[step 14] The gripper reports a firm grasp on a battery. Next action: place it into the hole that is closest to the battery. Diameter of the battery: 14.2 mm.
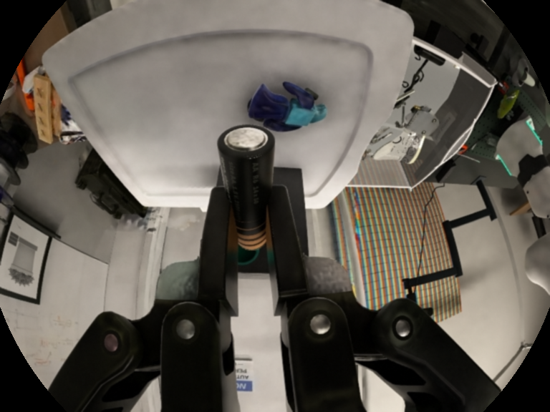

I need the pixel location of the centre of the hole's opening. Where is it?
(241, 247)
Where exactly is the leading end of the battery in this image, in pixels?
(252, 237)
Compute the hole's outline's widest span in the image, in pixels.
31 px
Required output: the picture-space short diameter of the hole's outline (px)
29 px
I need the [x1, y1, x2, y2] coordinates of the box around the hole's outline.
[226, 233, 257, 262]
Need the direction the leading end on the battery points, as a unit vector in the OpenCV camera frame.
[-0.06, 0.59, 0.81]
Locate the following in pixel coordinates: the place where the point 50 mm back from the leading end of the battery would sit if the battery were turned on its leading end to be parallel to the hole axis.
(251, 160)
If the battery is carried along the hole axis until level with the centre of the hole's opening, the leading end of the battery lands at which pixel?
(252, 253)
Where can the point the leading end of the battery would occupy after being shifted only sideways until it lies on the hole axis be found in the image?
(238, 229)
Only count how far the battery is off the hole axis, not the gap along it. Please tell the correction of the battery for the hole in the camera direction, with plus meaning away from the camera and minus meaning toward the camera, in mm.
+4.3 mm
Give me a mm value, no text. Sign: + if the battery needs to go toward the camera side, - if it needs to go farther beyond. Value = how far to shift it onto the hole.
-4.3
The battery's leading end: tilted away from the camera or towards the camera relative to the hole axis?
towards
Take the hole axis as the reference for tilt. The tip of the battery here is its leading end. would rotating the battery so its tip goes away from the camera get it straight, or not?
yes
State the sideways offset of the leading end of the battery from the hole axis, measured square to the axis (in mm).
7.2 mm
